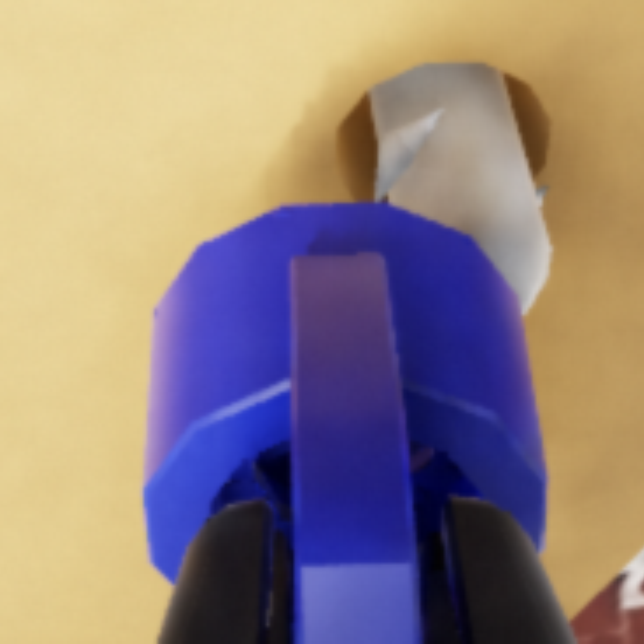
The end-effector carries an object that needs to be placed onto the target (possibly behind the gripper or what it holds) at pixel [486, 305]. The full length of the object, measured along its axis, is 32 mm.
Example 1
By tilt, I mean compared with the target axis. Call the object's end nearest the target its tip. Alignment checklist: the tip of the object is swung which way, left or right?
right

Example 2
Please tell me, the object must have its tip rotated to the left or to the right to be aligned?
To the left.

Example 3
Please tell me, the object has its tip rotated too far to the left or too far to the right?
Too far to the right.

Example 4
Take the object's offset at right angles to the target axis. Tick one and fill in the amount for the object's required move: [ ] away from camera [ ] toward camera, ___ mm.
Away from camera, 2.7 mm

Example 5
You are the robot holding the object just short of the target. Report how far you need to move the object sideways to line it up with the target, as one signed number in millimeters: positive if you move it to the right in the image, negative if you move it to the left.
+9.0 mm
